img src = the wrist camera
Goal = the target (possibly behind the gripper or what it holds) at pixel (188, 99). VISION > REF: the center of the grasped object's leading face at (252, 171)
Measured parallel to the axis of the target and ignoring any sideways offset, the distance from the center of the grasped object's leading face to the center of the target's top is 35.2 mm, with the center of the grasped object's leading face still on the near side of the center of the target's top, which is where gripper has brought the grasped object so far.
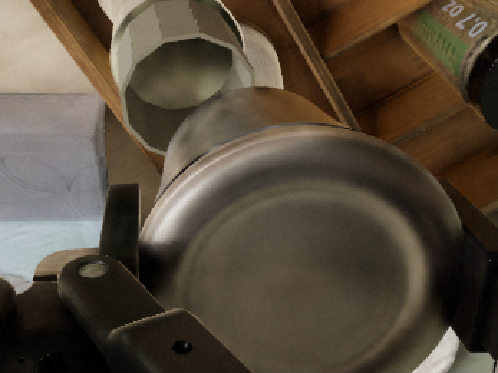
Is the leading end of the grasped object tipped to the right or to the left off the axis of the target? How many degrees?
0°
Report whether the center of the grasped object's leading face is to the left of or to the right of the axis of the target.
Right
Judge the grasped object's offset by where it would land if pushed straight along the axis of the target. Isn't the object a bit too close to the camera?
No
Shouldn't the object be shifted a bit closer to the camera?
Yes
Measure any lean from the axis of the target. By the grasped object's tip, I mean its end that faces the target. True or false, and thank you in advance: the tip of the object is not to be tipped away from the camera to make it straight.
True
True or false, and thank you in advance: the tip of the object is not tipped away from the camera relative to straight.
False
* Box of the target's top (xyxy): [120, 33, 256, 159]
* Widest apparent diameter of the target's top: 138 px
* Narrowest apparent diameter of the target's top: 124 px
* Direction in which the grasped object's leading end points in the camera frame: [0.00, -0.37, 0.93]
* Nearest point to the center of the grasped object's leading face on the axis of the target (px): (203, 153)
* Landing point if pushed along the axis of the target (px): (231, 115)
